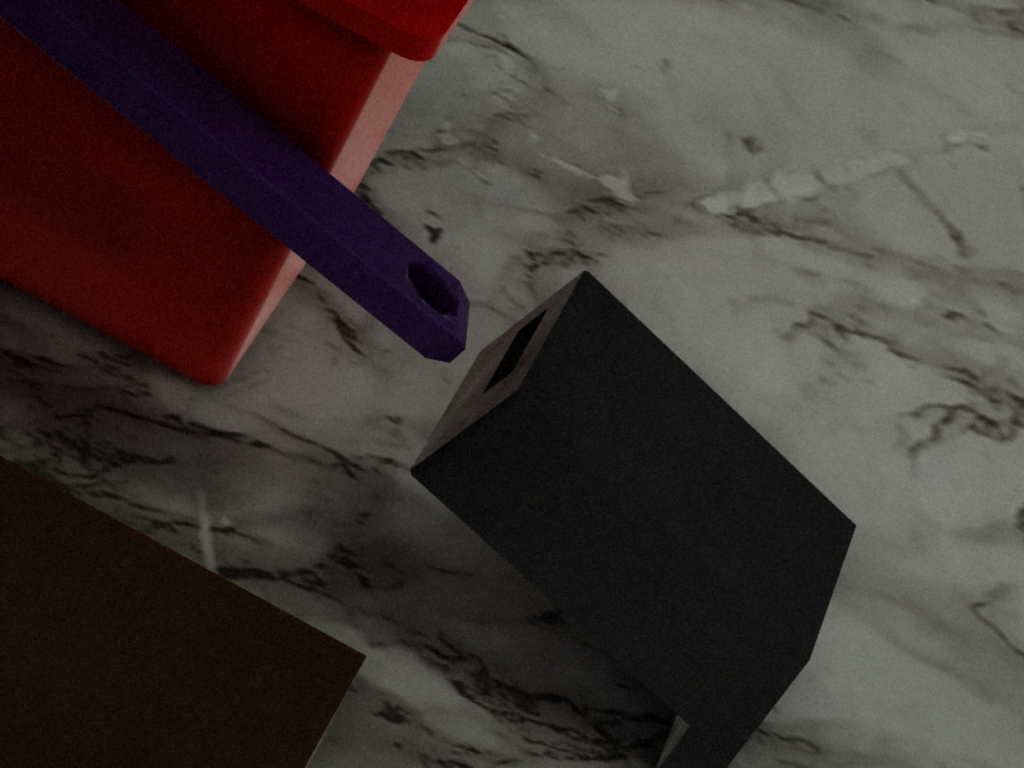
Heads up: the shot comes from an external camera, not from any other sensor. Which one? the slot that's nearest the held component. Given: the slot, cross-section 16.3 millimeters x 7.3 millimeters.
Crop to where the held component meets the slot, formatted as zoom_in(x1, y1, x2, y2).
zoom_in(120, 60, 650, 590)
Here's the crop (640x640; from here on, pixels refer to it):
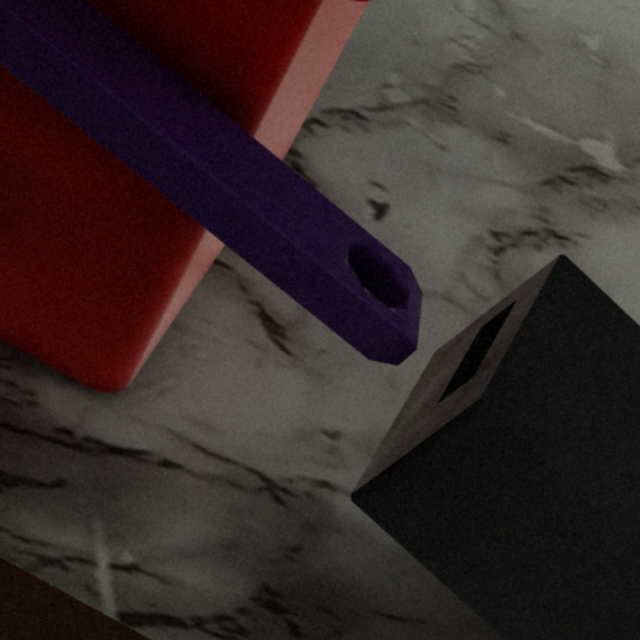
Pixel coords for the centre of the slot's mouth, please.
(477, 351)
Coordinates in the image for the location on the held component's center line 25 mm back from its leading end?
(255, 203)
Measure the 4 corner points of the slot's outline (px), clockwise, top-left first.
(481, 327), (517, 298), (473, 376), (436, 404)
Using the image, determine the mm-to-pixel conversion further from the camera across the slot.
1.6
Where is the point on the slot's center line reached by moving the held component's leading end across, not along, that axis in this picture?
(431, 308)
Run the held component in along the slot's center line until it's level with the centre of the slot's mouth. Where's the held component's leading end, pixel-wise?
(457, 373)
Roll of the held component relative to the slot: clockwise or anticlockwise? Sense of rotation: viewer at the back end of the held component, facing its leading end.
anticlockwise
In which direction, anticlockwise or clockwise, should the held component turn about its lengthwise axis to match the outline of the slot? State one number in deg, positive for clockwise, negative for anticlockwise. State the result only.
15
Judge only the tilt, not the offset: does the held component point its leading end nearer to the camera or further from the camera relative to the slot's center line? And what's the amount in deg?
9° further
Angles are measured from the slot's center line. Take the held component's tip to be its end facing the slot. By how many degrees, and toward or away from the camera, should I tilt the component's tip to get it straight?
9 degrees, toward the camera.
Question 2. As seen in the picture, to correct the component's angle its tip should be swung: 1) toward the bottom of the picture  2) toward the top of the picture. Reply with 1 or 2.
1
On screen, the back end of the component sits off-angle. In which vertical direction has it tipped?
Down
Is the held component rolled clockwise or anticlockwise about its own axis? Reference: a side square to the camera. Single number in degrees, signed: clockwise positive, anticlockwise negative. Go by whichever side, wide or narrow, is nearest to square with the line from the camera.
27
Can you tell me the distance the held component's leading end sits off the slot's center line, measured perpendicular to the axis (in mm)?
4
